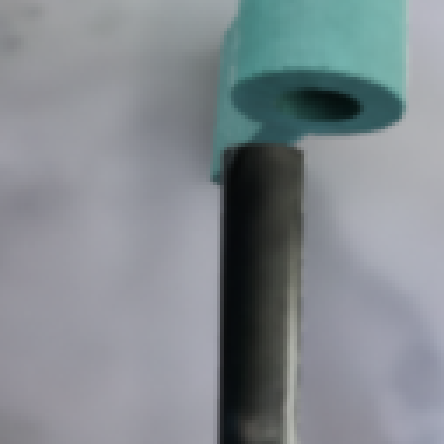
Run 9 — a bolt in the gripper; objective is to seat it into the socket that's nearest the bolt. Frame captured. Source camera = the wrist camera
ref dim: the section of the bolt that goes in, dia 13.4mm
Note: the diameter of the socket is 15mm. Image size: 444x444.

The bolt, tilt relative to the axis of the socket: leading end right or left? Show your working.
Leading end at [263, 149]
30 mm back along its center line: [260, 330]
If it were straight, that would be at [249, 328]
The difference has a component of 9.7 px right
At about 6.25 px/mm, that's 9.7 / 6.25 = 1.6 mm
Its rear end leans asin(1.6 / 30) = 3° that way, so its leading end points left
Final answer: left

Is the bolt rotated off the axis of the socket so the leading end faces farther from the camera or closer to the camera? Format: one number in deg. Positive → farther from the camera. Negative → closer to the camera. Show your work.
If it were straight, the bolt would be seen about 71° from end-on
It's seen about 81° from end-on
Its rear end leans 81 - 71 = 10° farther from the camera, so its leading end points closer to the camera
Final answer: -10

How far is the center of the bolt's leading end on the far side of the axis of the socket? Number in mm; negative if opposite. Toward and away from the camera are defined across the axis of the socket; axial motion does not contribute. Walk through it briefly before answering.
Leading end at [263, 149], socket at [317, 106]
Gap along the axis ≈ 10.9 mm
Pushed straight in, it lands at [267, 89]
Its miss has a component of 12.7 px closer to the camera
Scale that way ≈ 2.23 px/mm
Offset = 12.7 / 2.23 = 5.7 mm
Final answer: -5.7

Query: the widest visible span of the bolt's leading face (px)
83

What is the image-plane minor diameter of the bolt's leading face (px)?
13

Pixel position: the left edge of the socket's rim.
[273, 102]

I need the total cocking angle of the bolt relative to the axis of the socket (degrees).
10
